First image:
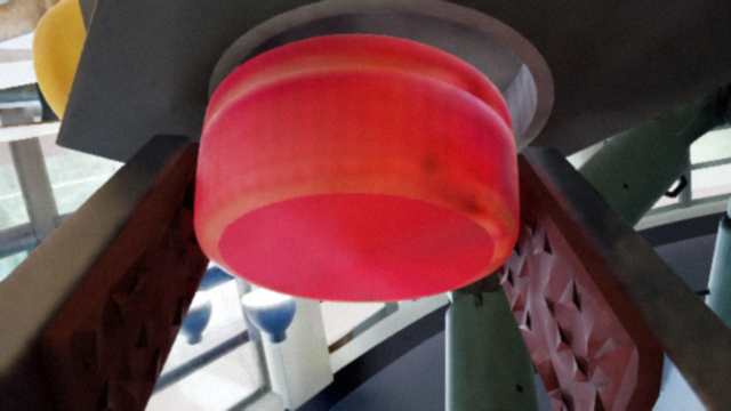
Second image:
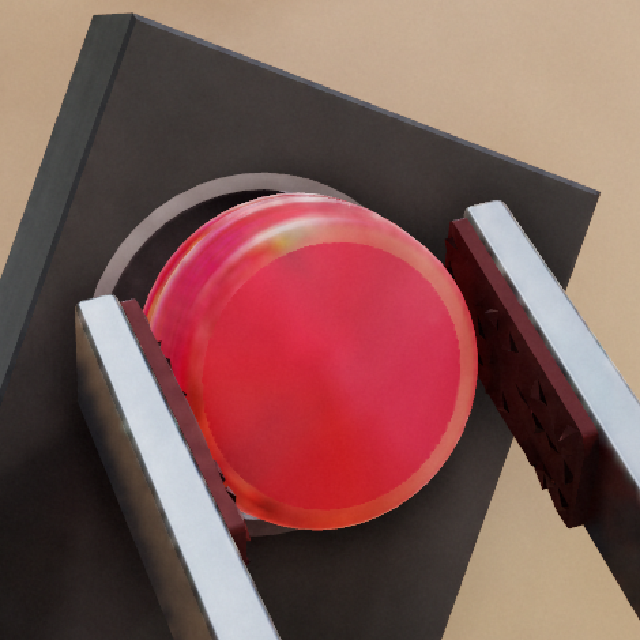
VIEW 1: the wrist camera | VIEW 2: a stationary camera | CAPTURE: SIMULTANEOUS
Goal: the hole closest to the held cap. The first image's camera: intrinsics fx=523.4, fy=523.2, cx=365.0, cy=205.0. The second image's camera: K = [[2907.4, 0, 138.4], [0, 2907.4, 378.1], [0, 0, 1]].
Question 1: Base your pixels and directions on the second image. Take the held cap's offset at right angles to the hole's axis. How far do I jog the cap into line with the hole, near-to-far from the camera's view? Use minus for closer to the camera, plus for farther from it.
-2.4 mm
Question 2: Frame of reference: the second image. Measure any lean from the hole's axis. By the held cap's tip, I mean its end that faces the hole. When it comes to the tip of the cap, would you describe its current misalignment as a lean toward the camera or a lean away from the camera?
Toward
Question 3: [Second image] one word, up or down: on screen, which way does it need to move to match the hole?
down
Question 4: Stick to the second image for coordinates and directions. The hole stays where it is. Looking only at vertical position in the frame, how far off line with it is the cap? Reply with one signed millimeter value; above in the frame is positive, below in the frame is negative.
+1.6 mm
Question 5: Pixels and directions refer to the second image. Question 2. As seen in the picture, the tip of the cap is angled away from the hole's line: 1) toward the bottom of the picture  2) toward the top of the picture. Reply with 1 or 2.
2
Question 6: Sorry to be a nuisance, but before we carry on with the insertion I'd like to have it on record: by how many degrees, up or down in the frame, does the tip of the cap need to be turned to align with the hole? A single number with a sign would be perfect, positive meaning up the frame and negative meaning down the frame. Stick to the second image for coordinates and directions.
-4°
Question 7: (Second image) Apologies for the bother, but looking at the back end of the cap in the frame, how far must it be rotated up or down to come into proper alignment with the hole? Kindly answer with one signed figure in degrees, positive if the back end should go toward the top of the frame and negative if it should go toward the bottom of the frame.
+4°
